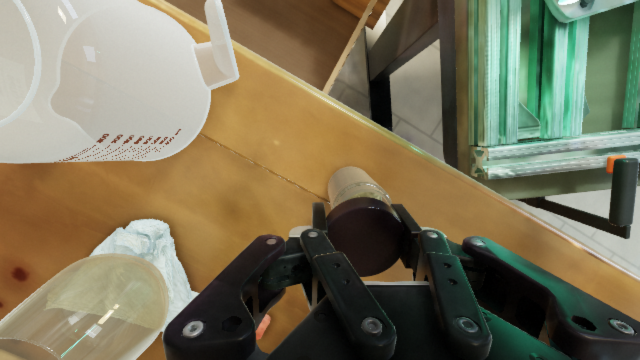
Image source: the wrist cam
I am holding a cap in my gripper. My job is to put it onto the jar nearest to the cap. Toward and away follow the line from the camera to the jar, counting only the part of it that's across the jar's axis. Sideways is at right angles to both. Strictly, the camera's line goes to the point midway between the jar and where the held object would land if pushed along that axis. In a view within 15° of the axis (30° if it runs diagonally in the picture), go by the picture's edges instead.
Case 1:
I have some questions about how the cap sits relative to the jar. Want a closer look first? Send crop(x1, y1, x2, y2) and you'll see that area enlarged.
crop(300, 150, 460, 310)
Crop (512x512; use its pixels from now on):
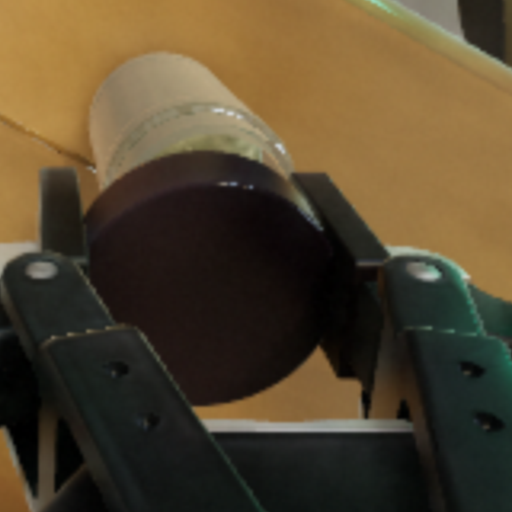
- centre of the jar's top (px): (211, 217)
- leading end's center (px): (194, 262)
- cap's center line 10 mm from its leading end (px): (204, 295)
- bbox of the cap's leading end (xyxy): [69, 149, 317, 364]
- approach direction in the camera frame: [-0.02, -0.19, 0.98]
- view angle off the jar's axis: 22 deg
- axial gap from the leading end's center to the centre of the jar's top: 20 mm
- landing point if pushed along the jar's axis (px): (178, 224)
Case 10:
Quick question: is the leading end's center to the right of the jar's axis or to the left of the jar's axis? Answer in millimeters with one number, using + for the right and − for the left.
-6
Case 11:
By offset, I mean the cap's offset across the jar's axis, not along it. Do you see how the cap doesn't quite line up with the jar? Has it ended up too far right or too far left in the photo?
It's ended up too far left.
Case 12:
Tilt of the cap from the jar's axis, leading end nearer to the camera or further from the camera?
nearer
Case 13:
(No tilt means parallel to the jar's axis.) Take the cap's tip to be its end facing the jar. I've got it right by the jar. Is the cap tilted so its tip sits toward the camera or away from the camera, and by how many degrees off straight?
Tip toward the camera, 10°
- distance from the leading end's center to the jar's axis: 7 mm
